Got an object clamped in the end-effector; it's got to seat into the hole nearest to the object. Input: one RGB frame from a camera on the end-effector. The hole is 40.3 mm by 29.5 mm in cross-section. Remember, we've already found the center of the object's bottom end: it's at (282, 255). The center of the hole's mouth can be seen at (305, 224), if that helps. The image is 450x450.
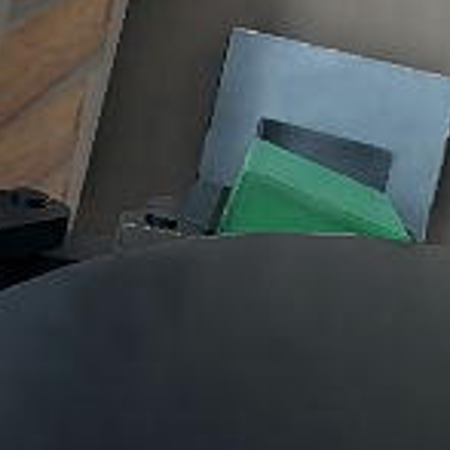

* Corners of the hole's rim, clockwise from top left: (260, 116), (394, 150), (351, 333), (218, 295)
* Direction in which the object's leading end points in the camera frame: [0.04, -0.03, 1.00]
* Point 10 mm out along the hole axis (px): (299, 234)
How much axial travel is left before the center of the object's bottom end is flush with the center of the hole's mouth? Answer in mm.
Can't tell exactly from nearly end-on: about 7 to 29 mm. A look from the side would help.
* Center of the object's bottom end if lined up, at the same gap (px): (294, 243)
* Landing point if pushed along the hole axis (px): (293, 235)
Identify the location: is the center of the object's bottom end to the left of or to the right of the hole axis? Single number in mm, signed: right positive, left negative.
-2.4
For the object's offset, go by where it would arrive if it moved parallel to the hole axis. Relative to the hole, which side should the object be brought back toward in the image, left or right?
Right
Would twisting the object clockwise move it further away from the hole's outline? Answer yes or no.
Yes
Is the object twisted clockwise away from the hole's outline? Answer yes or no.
Yes
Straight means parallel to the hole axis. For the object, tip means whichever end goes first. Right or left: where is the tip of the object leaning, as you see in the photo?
left
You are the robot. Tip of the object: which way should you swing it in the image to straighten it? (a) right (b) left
a
